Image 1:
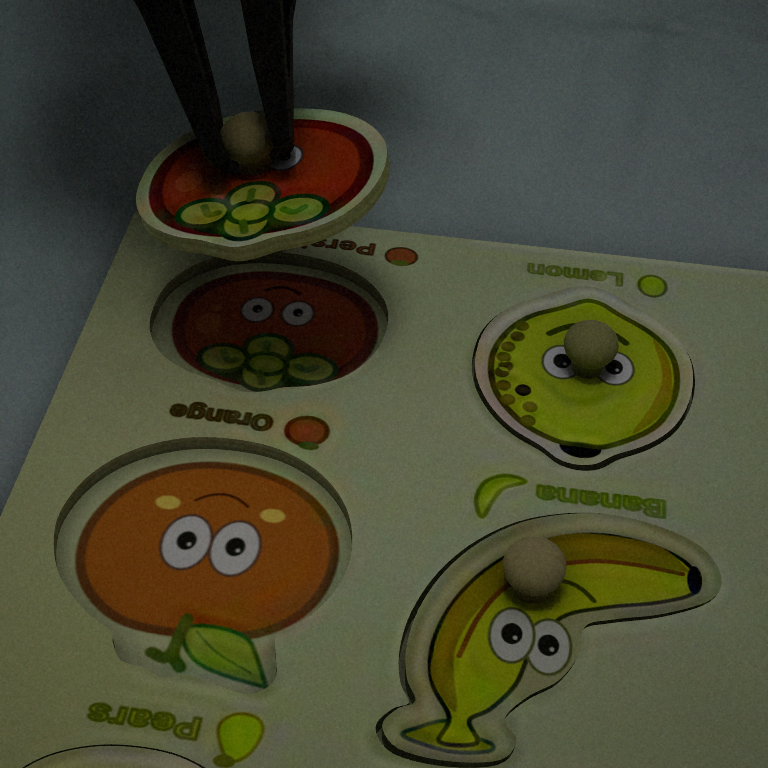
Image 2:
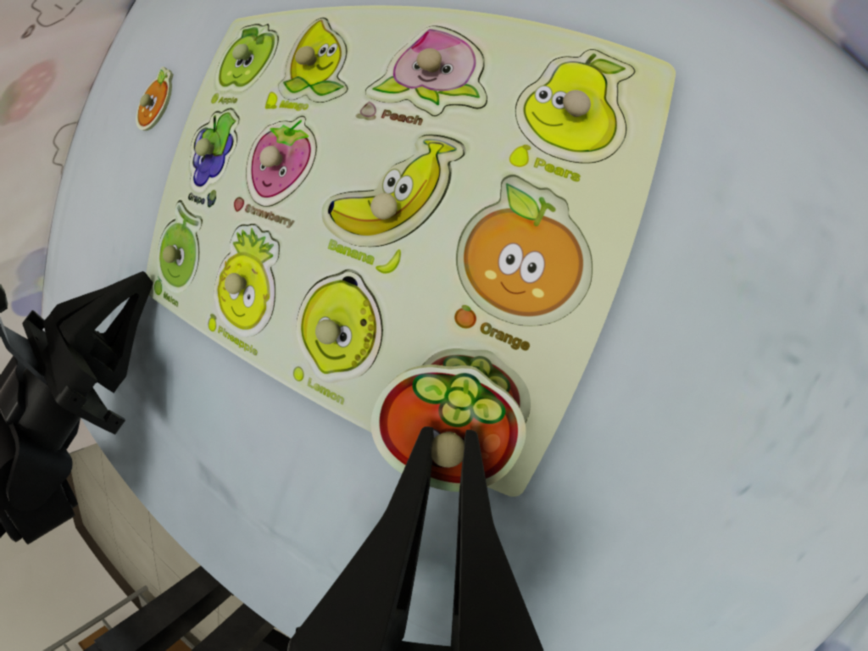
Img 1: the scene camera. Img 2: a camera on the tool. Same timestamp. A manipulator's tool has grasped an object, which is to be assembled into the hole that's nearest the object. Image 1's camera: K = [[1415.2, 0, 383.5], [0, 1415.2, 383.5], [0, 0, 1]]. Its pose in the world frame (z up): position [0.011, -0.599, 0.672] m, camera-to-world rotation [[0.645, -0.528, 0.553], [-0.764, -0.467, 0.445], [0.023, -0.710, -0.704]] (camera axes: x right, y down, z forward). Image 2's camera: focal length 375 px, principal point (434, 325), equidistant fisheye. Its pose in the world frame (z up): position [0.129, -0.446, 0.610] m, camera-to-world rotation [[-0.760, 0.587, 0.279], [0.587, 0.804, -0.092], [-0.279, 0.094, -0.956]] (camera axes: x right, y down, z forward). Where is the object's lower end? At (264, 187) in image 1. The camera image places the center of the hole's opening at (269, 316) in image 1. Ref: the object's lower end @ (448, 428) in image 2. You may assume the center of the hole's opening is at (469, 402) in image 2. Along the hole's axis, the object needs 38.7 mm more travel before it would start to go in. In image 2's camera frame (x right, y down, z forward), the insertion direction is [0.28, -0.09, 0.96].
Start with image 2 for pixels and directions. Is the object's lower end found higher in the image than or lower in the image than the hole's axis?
Higher
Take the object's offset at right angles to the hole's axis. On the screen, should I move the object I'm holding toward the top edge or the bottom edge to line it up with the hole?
bottom
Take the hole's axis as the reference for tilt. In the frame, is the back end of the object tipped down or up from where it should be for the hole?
down
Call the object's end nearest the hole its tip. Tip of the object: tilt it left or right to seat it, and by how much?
Right by 10°
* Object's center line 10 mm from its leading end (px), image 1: (254, 148)
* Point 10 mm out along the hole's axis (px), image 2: (464, 409)
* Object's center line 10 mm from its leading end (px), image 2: (446, 440)
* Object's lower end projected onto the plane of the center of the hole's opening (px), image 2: (469, 397)
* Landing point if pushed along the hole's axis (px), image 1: (270, 322)
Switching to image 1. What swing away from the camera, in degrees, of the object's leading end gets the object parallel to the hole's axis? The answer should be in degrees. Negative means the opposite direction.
1
